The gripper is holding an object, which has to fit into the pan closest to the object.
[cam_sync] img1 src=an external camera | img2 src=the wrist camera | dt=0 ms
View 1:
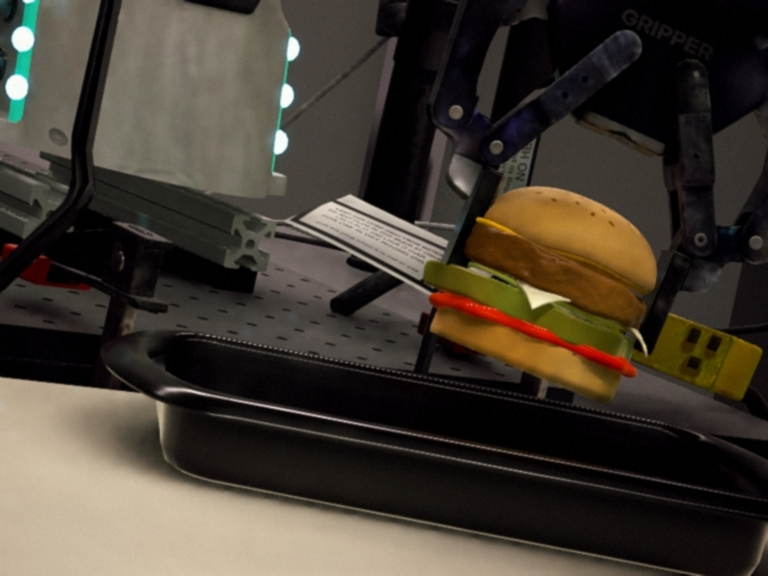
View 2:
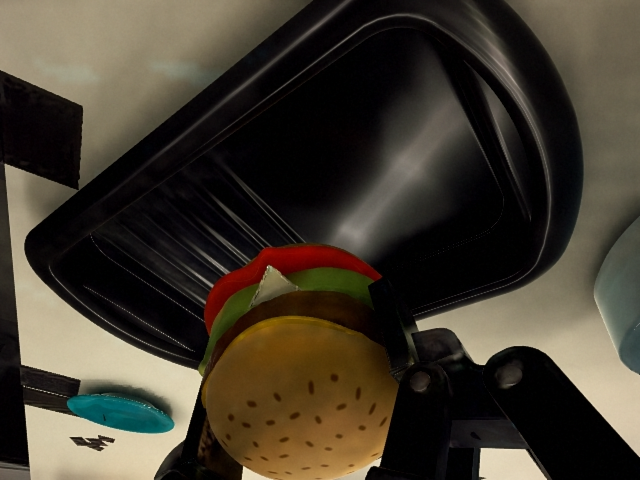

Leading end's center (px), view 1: (518, 368)
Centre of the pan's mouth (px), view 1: (463, 412)
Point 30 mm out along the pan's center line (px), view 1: (481, 330)
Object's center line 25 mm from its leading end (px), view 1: (545, 303)
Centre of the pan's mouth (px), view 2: (274, 269)
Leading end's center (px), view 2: (307, 307)
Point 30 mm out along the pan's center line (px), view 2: (263, 322)
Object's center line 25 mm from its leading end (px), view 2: (309, 354)
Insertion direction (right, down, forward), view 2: [0.06, -0.68, 0.73]
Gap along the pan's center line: 20.6 mm
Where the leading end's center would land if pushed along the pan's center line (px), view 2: (311, 272)
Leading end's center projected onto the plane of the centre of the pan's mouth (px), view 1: (505, 425)
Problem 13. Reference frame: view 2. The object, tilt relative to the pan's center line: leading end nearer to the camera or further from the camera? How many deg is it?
11.2° further
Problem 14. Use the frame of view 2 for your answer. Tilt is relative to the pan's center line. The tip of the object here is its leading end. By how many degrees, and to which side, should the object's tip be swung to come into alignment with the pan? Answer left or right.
4.8 degrees, right
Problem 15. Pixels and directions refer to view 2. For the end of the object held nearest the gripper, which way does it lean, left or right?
right
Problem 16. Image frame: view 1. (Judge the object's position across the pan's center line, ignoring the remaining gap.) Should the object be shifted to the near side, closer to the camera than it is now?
No
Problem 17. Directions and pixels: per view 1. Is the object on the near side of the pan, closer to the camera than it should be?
Yes
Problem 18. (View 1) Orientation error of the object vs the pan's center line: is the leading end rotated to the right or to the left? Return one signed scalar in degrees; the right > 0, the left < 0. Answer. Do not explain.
-10.1
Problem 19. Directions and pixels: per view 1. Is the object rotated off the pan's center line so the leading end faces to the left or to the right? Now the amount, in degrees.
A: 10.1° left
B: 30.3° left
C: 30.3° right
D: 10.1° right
A
